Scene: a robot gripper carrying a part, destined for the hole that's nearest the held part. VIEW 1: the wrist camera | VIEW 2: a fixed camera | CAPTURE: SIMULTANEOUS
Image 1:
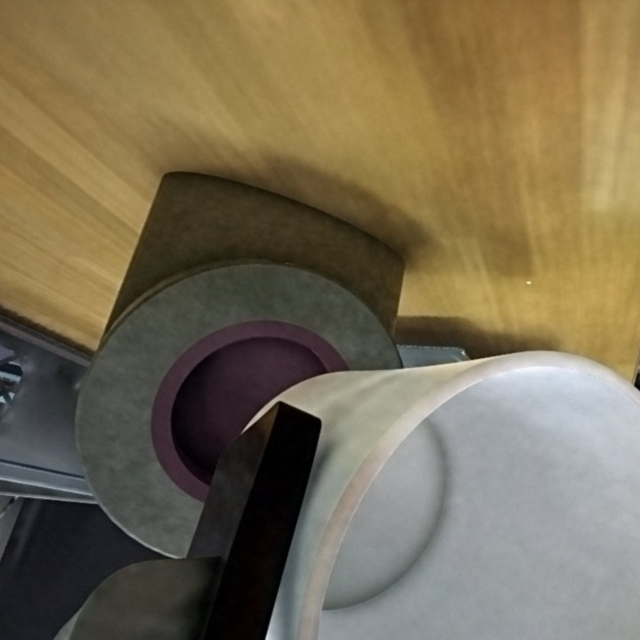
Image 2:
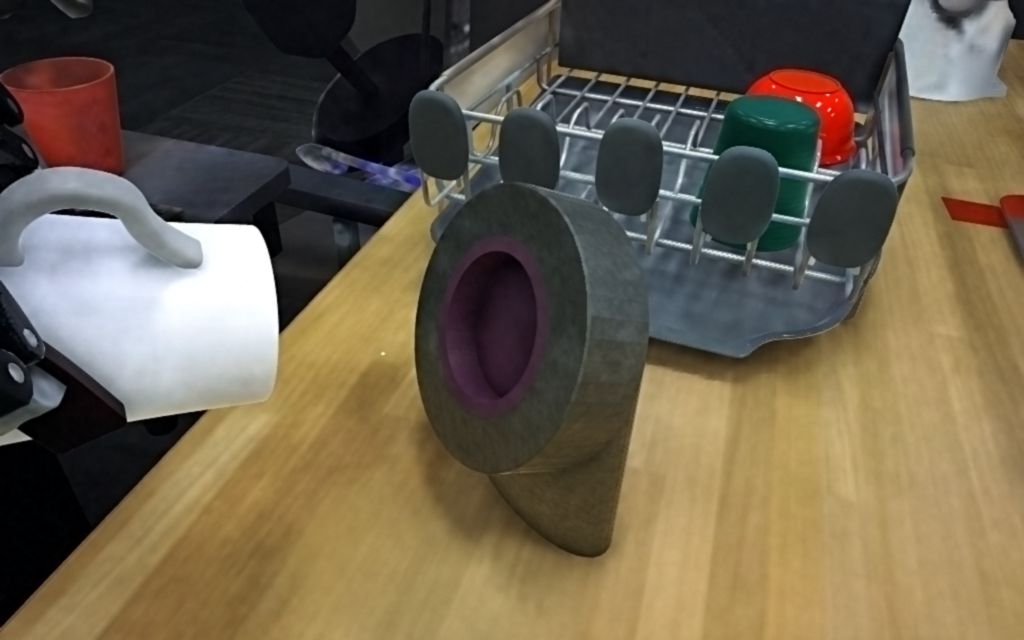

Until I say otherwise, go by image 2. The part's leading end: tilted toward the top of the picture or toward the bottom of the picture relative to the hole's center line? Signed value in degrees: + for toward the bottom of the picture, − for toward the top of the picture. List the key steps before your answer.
Leading end at [257, 313]
50 mm back along its center line: [98, 323]
If it were straight, that would be at [101, 298]
The difference has a component of 24.7 px toward the bottom of the picture
At about 3.1 px/mm, that's 24.7 / 3.1 = 8.0 mm
Its back end leans asin(8.0 / 50) = 9° that way, so its leading end points toward the top of the picture
Answer: -9
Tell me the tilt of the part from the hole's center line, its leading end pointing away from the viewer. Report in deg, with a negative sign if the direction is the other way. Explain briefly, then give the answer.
If it were straight, the part would be seen about 71° from end-on
It's seen about 78° from end-on
Its back end leans 78 - 71 = 7° away from the viewer, so its leading end points toward the viewer
Answer: -7
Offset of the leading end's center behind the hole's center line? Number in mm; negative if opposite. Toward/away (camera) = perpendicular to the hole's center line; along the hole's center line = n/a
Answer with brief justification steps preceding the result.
Image 2: leading end at [257, 313], hole at [488, 325]
Image 1: leading end at [345, 490], hole at [262, 416]
Let g be the gap along the axis, d the offset away from image 2's camera, and s the offset downward in image 2
s ≈ 4.1 mm
In image 2 it looks 83.2 mm out along the axis: 0.81 g + 0.59 d = 83.2
In image 1 it looks 8.8 mm across the axis (right is positive): 0.97 d + 0.26 s = 8.8
Solving: g = 96.9 mm, d = 8.0 mm
Answer: 8.0
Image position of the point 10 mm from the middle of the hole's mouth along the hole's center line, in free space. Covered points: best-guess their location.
[469, 323]
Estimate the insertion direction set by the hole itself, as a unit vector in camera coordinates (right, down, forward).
[0.79, 0.09, 0.61]
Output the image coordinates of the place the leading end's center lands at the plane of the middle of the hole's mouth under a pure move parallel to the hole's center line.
[476, 334]
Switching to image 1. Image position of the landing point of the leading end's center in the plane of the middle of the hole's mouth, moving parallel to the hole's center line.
[280, 401]
